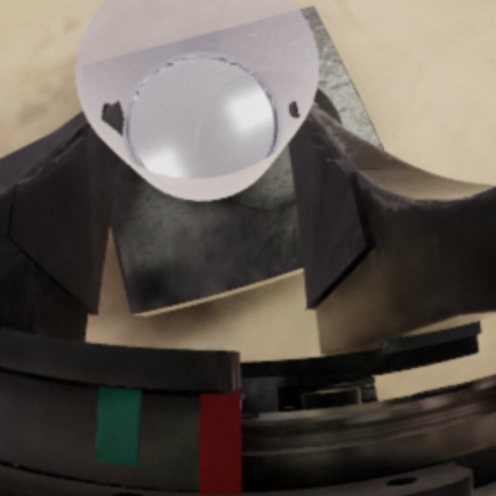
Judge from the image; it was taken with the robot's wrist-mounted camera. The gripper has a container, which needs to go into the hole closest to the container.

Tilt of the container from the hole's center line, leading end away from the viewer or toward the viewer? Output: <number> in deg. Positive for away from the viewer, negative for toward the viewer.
3

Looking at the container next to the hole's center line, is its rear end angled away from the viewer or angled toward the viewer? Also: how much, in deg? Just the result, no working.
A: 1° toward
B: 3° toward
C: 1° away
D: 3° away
B

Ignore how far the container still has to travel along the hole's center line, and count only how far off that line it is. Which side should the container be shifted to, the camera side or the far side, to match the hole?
The far side, 4.1 mm.

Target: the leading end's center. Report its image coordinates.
(201, 123)

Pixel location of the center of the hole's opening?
(271, 136)

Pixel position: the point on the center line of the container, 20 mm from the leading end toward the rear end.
(199, 99)

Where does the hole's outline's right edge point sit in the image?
(344, 137)

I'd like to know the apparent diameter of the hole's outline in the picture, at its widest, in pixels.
149

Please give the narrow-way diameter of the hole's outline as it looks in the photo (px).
137

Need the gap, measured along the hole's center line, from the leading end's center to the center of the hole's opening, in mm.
18.8

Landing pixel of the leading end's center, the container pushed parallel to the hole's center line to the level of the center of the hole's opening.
(204, 143)

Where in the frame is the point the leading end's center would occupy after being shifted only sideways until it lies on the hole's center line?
(275, 115)
